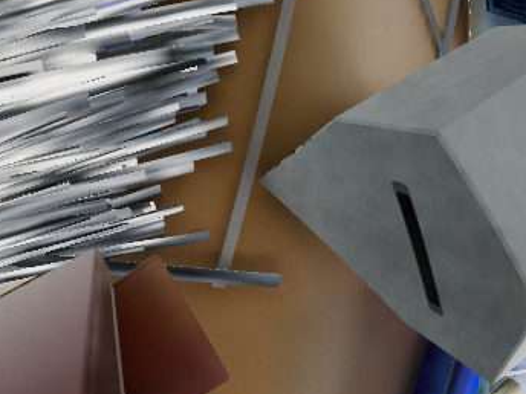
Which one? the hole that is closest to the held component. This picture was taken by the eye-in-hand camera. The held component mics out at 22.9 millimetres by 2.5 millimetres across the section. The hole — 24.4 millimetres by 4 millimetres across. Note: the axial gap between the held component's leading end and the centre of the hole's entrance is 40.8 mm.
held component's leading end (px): (196, 317)
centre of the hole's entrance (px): (420, 252)
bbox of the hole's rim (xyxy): [395, 190, 440, 308]
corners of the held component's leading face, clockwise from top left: (156, 252), (158, 254), (233, 379), (229, 373)
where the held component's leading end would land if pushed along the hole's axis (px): (404, 185)
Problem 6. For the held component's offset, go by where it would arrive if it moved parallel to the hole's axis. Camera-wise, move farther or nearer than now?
Farther
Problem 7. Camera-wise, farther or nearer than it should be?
Nearer
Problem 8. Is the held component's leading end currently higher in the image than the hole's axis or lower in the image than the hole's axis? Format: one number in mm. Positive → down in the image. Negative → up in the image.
-10.9
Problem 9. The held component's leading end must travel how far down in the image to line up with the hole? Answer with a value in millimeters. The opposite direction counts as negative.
10.9
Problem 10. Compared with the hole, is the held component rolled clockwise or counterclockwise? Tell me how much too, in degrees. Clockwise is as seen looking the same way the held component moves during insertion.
counterclockwise, 10 degrees
